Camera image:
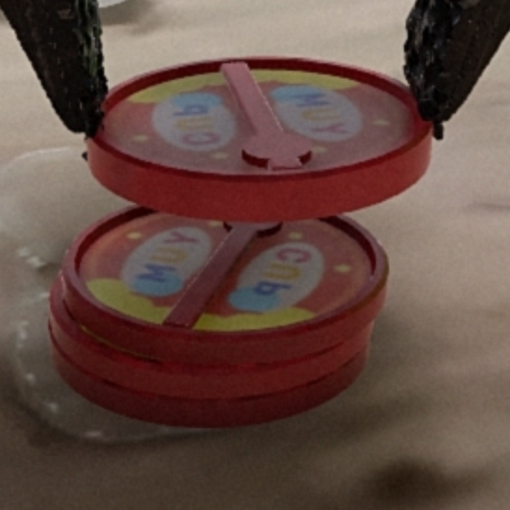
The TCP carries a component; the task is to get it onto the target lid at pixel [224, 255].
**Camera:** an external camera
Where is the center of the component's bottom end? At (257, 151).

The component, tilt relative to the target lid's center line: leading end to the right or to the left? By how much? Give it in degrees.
right, 1 degree
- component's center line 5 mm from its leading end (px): (257, 118)
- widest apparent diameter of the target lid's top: 330 px
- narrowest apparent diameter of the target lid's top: 149 px
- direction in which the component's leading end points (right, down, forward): [0.03, 0.87, 0.50]
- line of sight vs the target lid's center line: 63 degrees
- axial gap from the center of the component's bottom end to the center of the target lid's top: 17.2 mm
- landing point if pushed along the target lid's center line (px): (256, 255)
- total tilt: 1 degree
